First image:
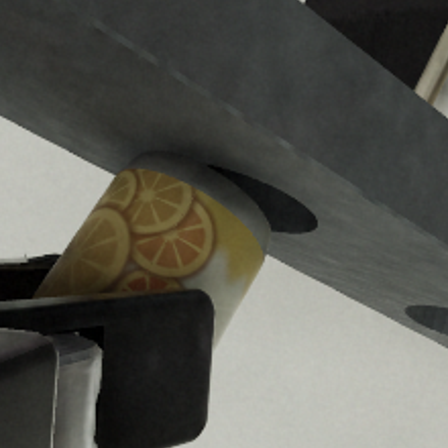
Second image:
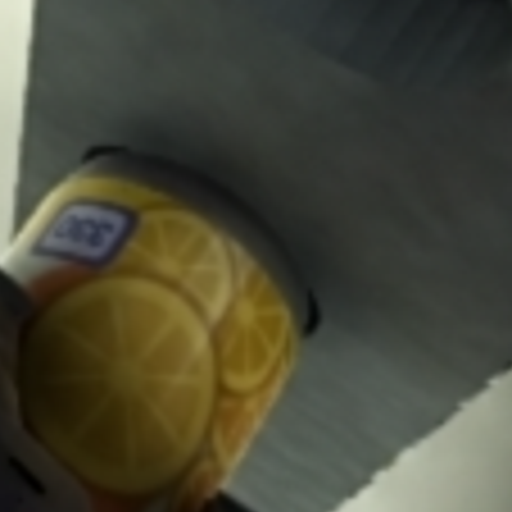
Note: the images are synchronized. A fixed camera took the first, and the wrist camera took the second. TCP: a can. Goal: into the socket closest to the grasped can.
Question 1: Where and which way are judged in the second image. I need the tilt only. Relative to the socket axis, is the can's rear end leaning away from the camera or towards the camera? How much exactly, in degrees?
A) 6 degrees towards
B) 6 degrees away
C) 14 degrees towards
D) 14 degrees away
C
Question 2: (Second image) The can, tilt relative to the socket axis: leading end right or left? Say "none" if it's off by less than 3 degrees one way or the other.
none
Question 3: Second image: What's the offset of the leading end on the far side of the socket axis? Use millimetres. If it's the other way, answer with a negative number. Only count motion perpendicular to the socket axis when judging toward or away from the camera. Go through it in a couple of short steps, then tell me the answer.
The second image: leading end at (188, 252), socket at (198, 242)
The first image: leading end at (202, 202), socket at (237, 199)
Let g be the gap along the axis, d the offset away from the second image's camera, and s the offset to the right in the second image
s ≈ -0.2 mm
In the second image it looks 1.3 mm out along the axis: 0.95 g + 0.31 d = 1.3
In the first image it looks -5.4 mm across the axis (right is positive): 0.82 d + 0.58 s = -5.4
Solving: g = 3.5 mm, d = -6.4 mm
Final answer: -6.4
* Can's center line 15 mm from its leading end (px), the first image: (156, 275)
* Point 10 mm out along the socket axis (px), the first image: (219, 253)
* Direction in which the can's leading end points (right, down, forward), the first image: [0.43, -0.81, 0.41]
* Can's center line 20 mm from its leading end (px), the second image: (80, 415)
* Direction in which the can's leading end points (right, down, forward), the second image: [0.50, -0.57, 0.65]
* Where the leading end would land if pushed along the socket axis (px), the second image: (208, 224)
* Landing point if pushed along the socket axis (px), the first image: (208, 183)
